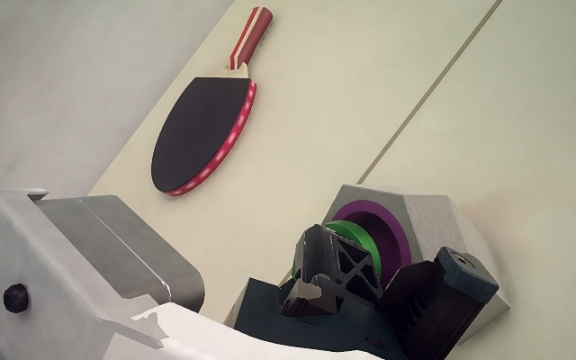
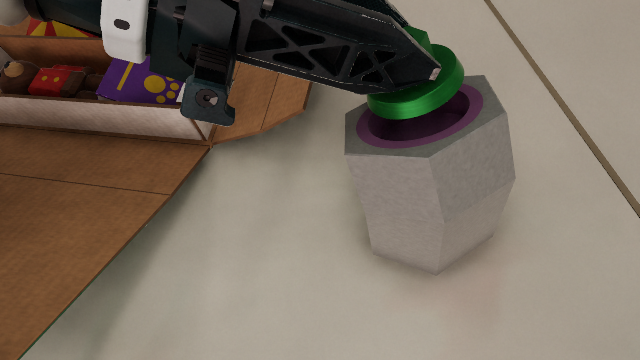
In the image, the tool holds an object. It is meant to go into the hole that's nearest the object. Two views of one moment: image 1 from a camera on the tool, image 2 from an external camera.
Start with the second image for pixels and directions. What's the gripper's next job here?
Tilt the object's back end 5.0° to the right and 11.1° further from the camera, pivoting on its leading end. Shift the object 1.5 mm to the left and 5.5 mm nearer to the camera. Then guide it straight in.
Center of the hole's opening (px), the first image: [363, 258]
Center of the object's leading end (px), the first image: [341, 266]
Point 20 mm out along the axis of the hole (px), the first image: [331, 262]
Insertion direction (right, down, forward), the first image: [0.80, 0.02, 0.60]
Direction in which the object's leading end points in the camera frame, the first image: [0.67, 0.12, 0.74]
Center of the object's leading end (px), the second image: [414, 85]
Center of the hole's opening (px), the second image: [417, 112]
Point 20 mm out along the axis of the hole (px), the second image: [406, 69]
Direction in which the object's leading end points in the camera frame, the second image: [0.41, 0.64, 0.65]
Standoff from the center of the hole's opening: 9.7 mm
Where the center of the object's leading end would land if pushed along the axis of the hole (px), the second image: [419, 105]
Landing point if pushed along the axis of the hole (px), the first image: [356, 264]
